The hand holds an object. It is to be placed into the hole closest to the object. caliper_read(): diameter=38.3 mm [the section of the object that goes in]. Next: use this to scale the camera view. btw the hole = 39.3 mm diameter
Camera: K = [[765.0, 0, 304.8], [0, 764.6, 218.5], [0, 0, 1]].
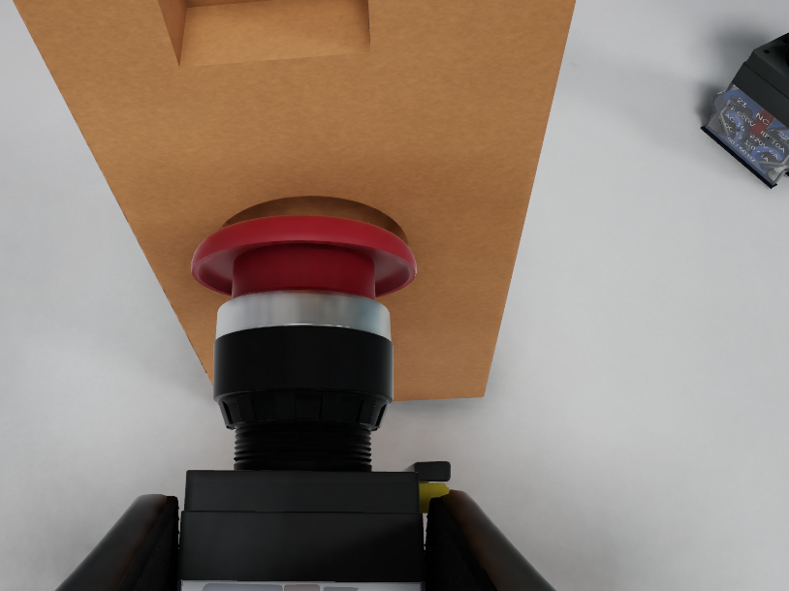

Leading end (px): [303, 243]
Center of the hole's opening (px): [310, 254]
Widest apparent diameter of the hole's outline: 197 px
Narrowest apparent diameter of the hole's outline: 105 px
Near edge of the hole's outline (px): [309, 195]
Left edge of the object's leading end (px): [203, 243]
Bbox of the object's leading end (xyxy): [203, 207, 404, 272]
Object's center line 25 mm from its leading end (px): [302, 390]
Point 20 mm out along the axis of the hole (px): [310, 345]
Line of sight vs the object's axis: 71°
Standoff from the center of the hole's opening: 0.010 m
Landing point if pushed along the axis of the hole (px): [303, 198]

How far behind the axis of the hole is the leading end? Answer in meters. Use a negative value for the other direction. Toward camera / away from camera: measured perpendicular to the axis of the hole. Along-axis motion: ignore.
-0.019

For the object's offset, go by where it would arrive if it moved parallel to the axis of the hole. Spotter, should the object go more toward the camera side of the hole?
No

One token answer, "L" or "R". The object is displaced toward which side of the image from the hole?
L

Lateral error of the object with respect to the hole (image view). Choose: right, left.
Left

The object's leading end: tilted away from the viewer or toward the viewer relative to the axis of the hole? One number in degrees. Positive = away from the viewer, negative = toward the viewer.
-14

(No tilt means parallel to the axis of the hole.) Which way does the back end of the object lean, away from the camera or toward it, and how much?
Away from the camera, 14 degrees.

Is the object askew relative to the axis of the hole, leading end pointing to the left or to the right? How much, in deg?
1° right
